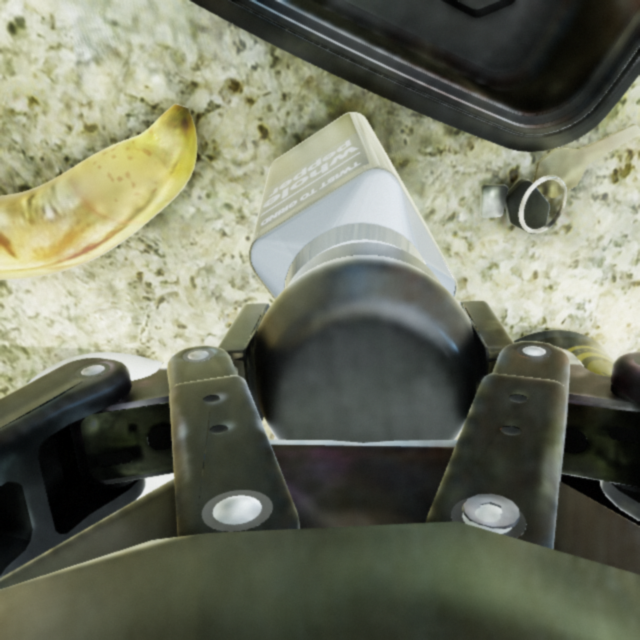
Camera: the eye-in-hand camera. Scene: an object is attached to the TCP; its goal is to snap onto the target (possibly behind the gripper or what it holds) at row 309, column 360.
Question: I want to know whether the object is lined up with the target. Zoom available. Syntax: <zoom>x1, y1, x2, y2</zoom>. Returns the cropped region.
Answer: <zoom>170, 210, 450, 490</zoom>
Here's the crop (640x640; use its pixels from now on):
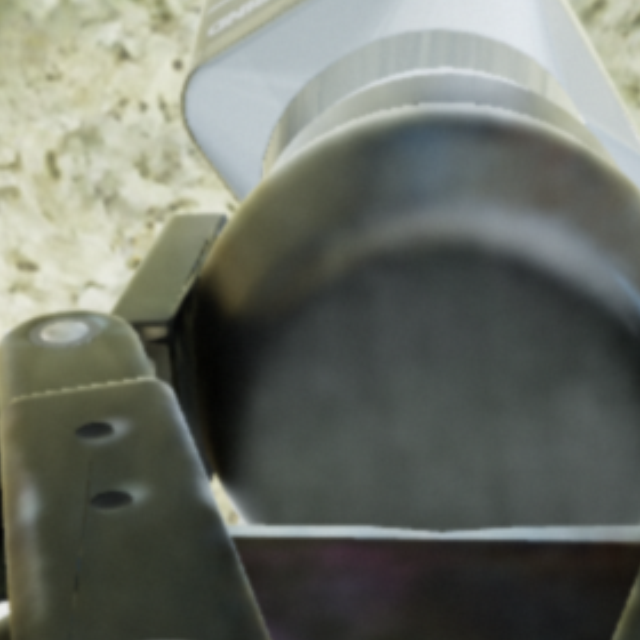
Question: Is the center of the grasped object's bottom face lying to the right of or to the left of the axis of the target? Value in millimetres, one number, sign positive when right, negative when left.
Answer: 0.2
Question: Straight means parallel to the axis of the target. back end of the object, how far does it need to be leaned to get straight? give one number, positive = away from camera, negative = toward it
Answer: +6°
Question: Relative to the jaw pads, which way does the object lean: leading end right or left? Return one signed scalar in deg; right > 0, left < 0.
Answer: 0
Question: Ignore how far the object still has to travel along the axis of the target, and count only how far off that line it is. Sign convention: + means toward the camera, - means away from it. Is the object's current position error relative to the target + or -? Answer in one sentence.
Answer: The error is -.
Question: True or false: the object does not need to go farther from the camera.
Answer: True
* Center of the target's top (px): (435, 228)
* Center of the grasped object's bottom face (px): (443, 262)
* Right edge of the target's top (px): (606, 197)
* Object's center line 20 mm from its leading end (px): (444, 334)
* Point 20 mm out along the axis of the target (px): (449, 308)
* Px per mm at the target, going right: 8.1
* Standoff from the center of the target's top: 5.7 mm
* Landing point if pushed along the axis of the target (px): (439, 240)
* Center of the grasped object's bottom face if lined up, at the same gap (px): (439, 249)
